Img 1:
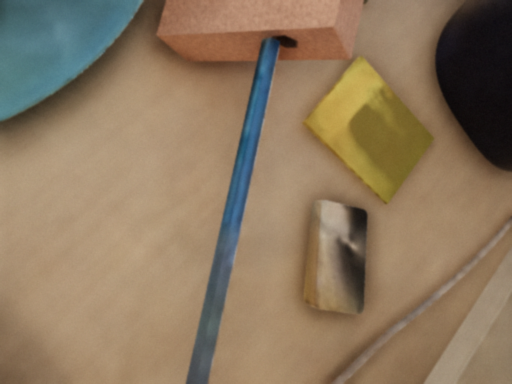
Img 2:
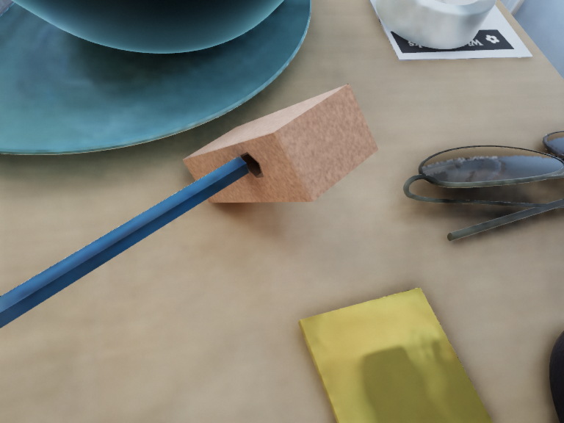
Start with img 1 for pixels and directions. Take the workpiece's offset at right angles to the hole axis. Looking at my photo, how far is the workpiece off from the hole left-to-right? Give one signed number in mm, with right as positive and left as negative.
-5 mm

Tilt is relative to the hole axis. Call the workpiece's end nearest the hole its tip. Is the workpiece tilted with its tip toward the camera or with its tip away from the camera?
It's tilted 4° with its tip away from the camera.

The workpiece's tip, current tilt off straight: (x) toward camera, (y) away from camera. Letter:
y

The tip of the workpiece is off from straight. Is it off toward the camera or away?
away

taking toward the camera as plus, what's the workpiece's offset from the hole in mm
-2 mm
